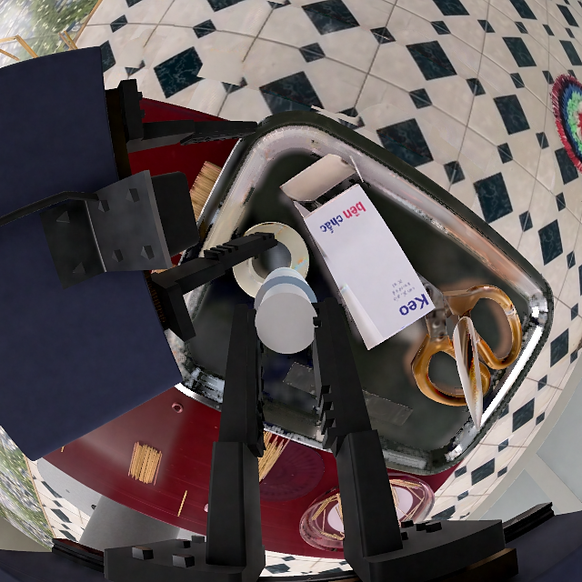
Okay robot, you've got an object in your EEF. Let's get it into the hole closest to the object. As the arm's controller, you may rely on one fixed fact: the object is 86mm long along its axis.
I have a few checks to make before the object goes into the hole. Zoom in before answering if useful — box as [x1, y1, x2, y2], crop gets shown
[200, 220, 360, 380]
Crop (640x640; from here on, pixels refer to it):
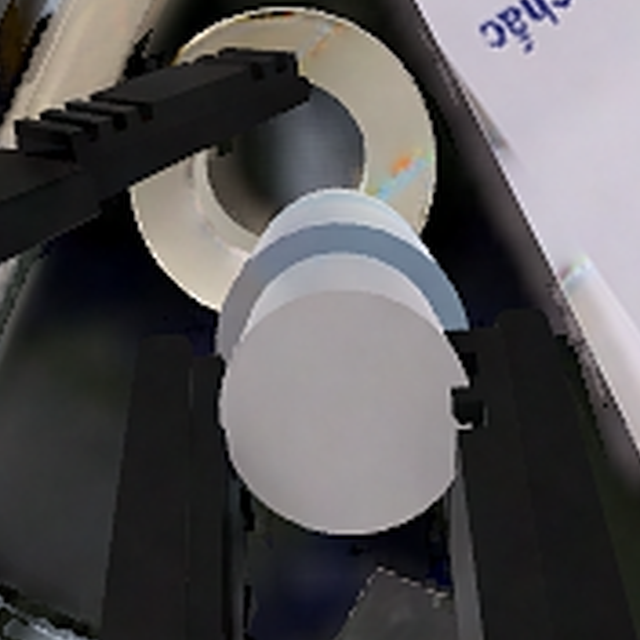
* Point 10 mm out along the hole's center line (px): (277, 178)
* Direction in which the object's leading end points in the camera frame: [-0.02, -0.13, 0.99]

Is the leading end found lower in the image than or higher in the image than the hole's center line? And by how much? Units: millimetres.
10.7 mm lower

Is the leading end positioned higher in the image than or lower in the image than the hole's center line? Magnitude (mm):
10.7 mm lower

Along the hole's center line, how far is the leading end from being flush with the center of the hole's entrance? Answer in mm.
Can't tell exactly from nearly end-on: about 6 to 25 mm. A side view would help.
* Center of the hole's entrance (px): (280, 169)

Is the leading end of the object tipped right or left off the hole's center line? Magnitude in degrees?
0°
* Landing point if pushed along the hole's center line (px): (338, 238)
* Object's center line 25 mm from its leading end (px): (340, 289)

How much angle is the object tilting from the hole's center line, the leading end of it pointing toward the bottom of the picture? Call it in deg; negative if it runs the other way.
5
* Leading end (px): (339, 265)
